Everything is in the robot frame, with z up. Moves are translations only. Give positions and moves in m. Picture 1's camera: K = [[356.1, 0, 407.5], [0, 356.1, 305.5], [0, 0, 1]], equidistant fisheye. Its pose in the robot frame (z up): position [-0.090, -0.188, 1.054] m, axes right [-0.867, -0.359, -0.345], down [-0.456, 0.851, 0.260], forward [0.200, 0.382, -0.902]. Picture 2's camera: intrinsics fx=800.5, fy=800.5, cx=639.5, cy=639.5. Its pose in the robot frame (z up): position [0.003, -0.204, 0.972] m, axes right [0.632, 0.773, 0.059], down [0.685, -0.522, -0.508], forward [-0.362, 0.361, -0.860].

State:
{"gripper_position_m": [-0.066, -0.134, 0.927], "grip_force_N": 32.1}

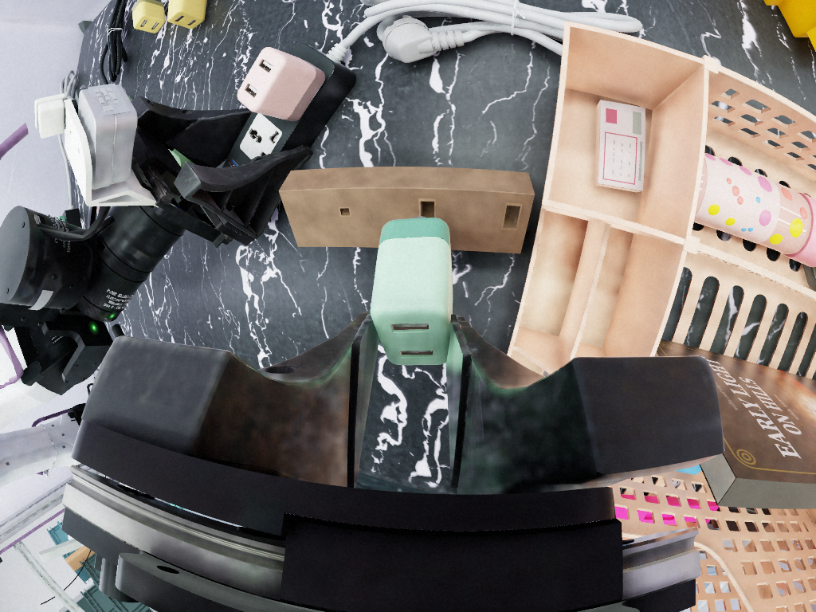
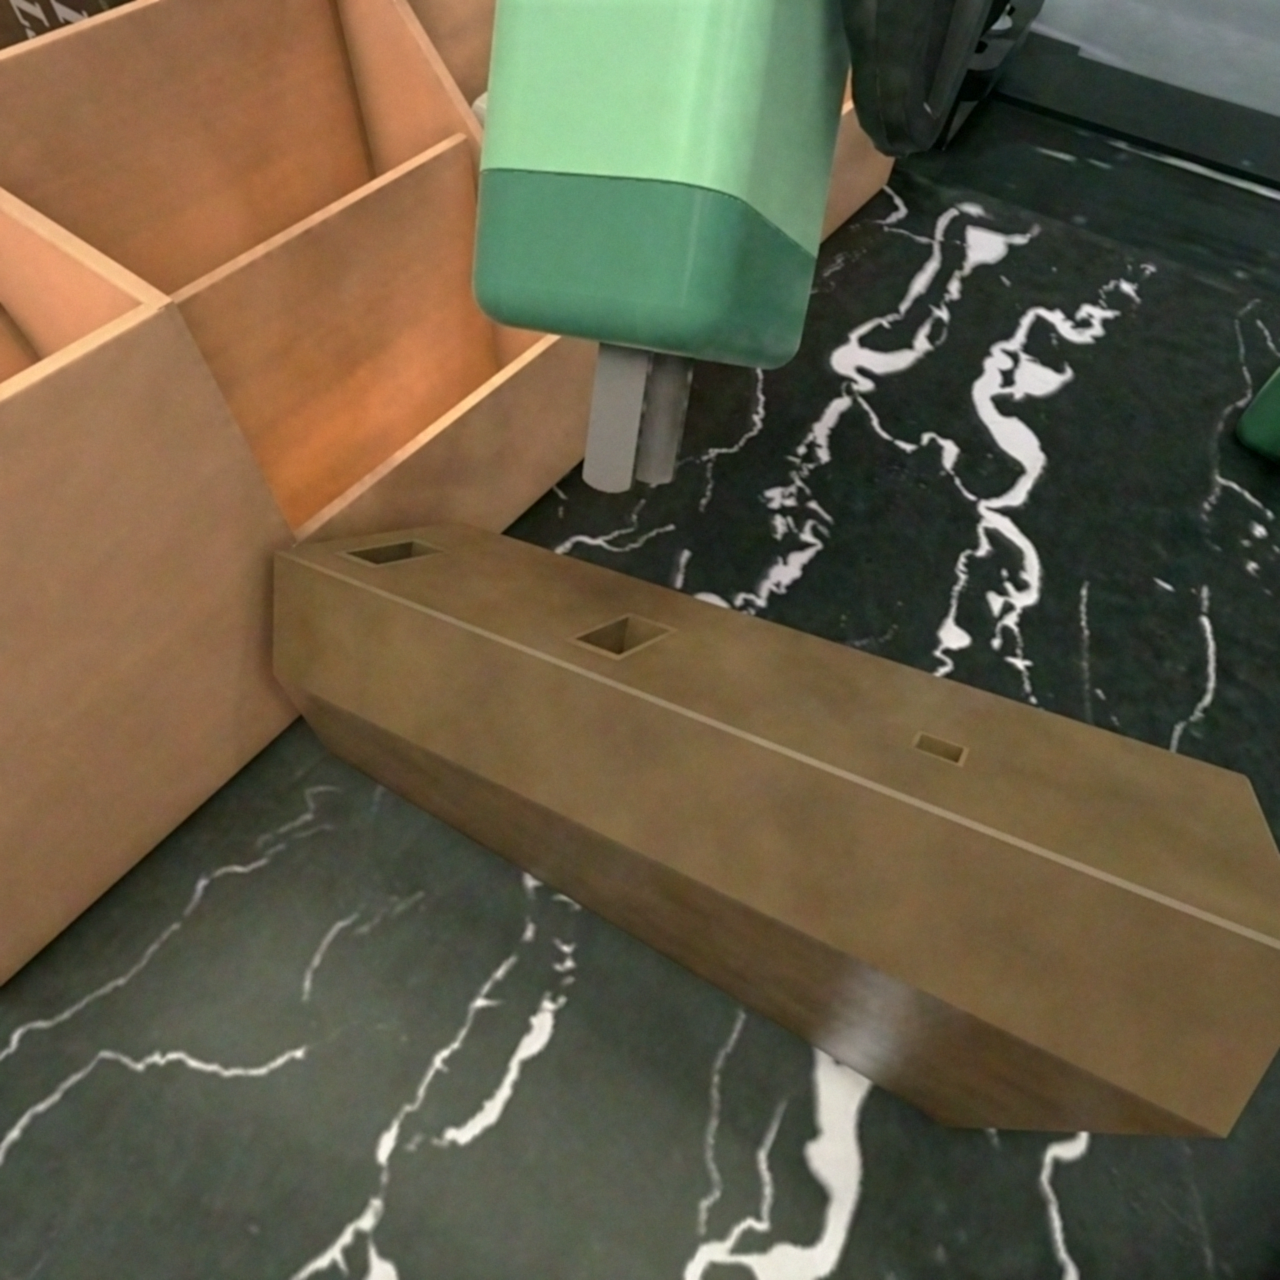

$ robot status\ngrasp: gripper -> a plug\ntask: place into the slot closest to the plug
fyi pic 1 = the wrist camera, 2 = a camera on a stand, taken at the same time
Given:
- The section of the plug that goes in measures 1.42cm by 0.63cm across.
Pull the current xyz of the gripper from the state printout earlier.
[-0.066, -0.134, 0.927]

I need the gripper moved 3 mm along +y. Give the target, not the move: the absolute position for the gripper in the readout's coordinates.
[-0.066, -0.131, 0.927]

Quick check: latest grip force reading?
32.1 N

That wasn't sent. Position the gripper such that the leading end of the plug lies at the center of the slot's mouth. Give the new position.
[-0.060, -0.139, 0.904]
